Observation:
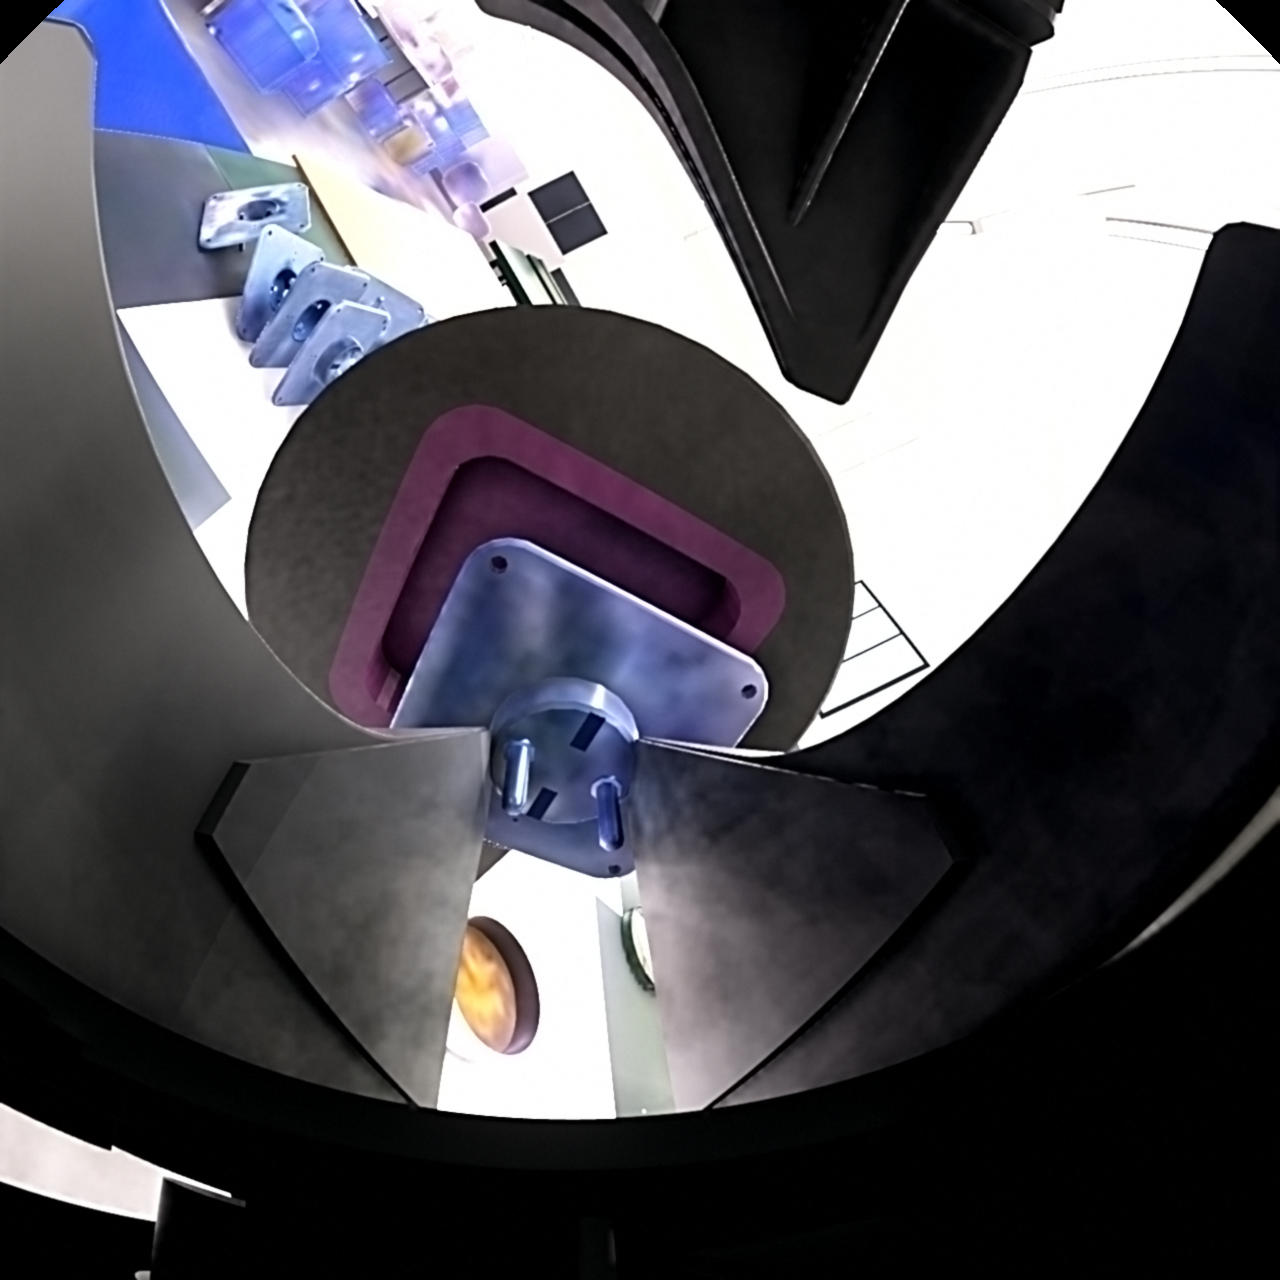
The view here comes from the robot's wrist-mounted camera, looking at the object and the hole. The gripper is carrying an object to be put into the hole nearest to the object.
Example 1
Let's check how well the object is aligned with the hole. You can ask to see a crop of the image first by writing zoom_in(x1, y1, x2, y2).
zoom_in(330, 360, 1000, 1030)
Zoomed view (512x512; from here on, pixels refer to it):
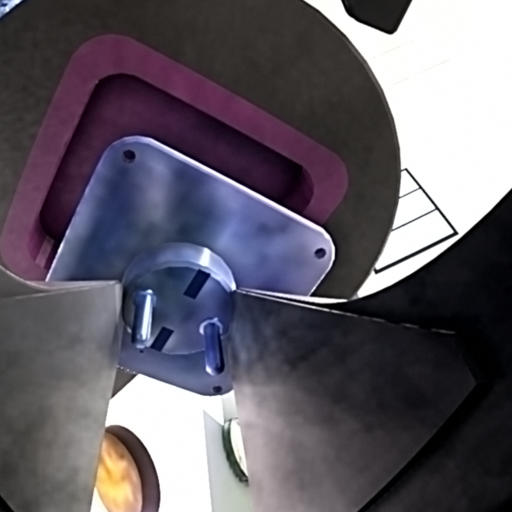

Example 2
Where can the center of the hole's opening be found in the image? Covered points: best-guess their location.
(162, 221)

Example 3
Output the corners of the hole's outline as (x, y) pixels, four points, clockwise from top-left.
(104, 59), (327, 180), (206, 333), (19, 257)

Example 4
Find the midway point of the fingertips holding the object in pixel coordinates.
(172, 299)

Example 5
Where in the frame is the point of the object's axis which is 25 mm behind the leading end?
(178, 347)

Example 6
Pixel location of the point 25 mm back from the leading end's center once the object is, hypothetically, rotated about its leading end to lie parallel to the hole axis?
(177, 357)

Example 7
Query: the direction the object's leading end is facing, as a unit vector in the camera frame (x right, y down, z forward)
[-0.11, -0.41, 0.91]

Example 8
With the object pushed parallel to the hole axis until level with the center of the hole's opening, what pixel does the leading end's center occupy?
(179, 249)

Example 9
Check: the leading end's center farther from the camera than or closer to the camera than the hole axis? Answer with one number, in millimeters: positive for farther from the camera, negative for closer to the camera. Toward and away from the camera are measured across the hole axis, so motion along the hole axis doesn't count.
+9.6

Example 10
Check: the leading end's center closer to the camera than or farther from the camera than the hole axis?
Farther

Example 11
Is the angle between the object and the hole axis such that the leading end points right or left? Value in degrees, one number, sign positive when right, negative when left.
-0.6

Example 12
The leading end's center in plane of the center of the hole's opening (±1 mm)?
No

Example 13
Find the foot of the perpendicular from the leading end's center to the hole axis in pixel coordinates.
(158, 256)

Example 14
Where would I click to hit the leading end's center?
(178, 286)

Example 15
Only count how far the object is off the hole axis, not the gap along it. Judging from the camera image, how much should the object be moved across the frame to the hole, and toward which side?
5.5 mm toward the left

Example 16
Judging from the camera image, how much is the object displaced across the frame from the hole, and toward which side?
5.5 mm toward the right

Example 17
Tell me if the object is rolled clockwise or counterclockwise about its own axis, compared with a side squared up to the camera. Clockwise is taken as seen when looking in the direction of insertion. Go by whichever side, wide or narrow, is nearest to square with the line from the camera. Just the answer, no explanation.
Clockwise

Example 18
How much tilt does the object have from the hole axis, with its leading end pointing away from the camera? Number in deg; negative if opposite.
+7.4

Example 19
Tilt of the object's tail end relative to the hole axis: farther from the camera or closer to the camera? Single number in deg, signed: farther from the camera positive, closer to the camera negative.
-7.4

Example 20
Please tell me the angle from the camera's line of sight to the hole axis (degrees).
32.6°

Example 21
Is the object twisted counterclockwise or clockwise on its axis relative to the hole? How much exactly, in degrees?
Counterclockwise, 0.2°

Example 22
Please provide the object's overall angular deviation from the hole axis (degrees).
7.4°
